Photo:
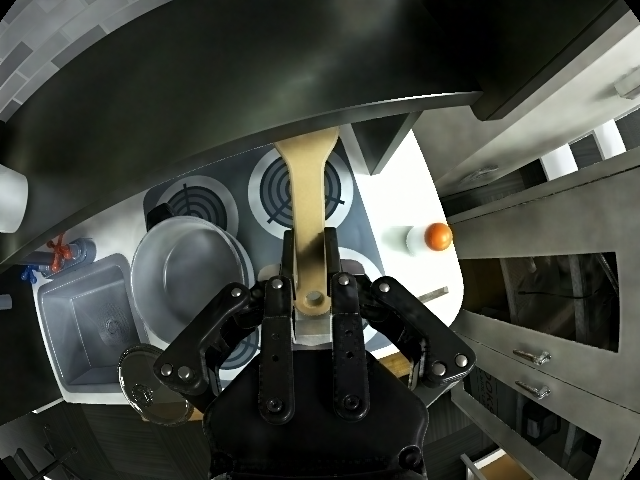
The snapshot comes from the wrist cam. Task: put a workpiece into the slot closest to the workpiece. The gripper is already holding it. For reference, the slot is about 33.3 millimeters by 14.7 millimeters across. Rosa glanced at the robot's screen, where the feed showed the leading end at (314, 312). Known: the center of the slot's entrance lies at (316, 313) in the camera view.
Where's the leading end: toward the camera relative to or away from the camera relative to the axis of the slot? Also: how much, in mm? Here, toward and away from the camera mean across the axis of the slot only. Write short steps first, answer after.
Leading end at (314, 312), slot at (316, 313)
Gap along the axis ≈ 2.7 mm
Pushed straight in, it lands at (314, 315)
Its miss has a component of 2.3 px toward the camera
Scale that way ≈ 0.88 px/mm
Offset = 2.3 / 0.88 = 2.6 mm
Final answer: toward, 2.6 mm

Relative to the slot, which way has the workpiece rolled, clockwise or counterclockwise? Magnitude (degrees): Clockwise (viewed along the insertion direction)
counterclockwise, 5°

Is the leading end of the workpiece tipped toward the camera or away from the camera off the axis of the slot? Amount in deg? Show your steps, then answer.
Leading end at (314, 312)
50 mm back along its center line: (310, 247)
If it were straight, that would be at (311, 248)
The difference has a component of 0.7 px away from the camera
At about 0.69 px/mm, that's 0.7 / 0.69 = 1.0 mm
Its back end leans asin(1.0 / 50) = 1° that way, so its leading end points toward the camera
Final answer: toward, 1°

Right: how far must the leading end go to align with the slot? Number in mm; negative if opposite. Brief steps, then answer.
Leading end at (314, 312), slot at (316, 313)
Gap along the axis ≈ 2.7 mm
Pushed straight in, it lands at (314, 315)
Its miss has a component of 2.4 px left
Scale that way ≈ 1.4 px/mm
Offset = 2.4 / 1.4 = 1.7 mm
Final answer: 1.7

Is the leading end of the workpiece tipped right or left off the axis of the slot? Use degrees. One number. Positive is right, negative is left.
1

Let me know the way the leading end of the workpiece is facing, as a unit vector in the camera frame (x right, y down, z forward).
[0.04, 0.92, 0.38]

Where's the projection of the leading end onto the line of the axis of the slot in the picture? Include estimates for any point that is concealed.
(316, 310)

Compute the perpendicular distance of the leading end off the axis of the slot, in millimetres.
3.1 mm
